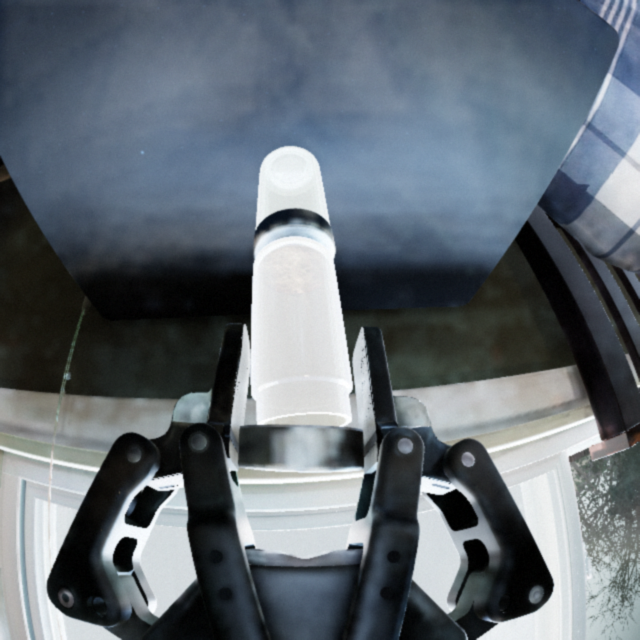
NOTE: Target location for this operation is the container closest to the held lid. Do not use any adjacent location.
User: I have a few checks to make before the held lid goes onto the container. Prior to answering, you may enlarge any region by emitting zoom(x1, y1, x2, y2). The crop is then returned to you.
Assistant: zoom(180, 320, 400, 540)
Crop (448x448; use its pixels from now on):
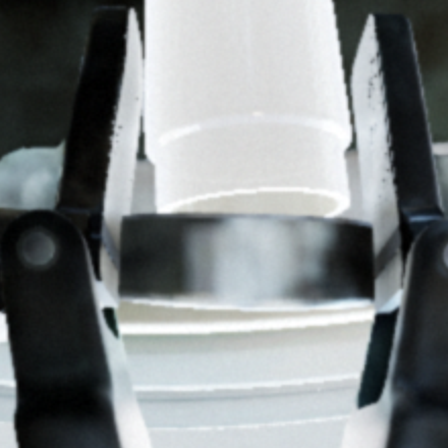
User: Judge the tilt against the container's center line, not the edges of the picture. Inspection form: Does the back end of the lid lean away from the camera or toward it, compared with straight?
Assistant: The back end leans 7° away from the camera.
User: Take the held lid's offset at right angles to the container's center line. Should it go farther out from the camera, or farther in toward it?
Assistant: Farther out from the camera, 16.8 mm.
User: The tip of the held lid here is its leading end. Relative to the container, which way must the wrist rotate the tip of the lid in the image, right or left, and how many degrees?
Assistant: Left, 5 degrees
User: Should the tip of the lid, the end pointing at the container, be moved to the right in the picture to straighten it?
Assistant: No
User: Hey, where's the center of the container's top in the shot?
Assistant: [253, 214]
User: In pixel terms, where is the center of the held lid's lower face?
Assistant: [245, 226]
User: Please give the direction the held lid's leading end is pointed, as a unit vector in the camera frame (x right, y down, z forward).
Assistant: [0.01, -0.90, 0.43]
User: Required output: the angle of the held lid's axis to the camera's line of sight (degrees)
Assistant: 85
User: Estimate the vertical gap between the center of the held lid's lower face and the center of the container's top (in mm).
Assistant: 6.1
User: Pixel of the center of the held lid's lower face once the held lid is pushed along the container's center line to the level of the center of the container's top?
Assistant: [243, 192]
